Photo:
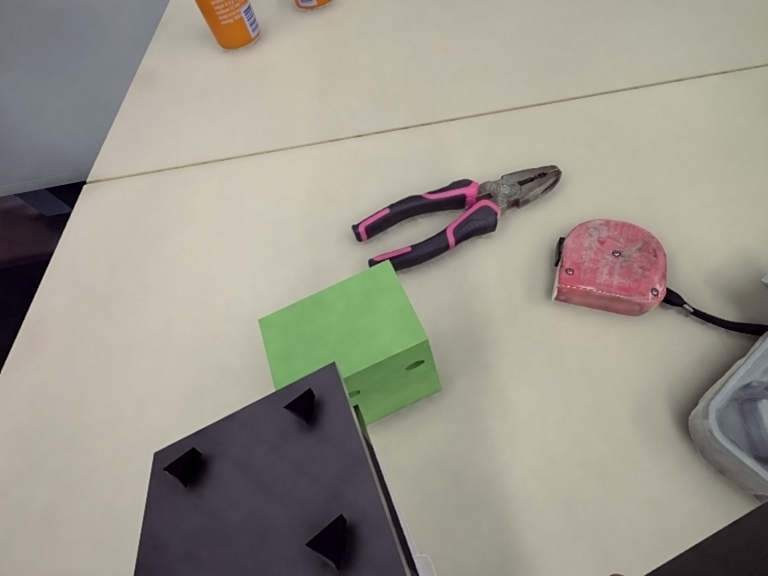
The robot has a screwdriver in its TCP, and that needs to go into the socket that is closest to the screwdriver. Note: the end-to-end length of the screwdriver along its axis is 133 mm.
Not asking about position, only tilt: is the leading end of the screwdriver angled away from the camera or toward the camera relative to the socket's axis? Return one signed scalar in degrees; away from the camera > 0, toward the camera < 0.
22
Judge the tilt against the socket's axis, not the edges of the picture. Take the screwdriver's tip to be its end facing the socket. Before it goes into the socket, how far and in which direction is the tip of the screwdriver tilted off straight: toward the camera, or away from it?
22° away from the camera
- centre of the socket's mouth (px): (351, 395)
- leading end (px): (354, 405)
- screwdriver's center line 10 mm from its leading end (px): (361, 425)
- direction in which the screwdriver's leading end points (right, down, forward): [-0.34, -0.53, 0.78]
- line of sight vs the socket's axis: 73°
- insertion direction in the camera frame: [-0.37, -0.78, 0.50]
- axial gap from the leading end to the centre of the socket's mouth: 4.8 mm
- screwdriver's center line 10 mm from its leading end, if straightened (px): (362, 428)
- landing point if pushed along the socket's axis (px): (350, 395)
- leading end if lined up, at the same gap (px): (354, 405)
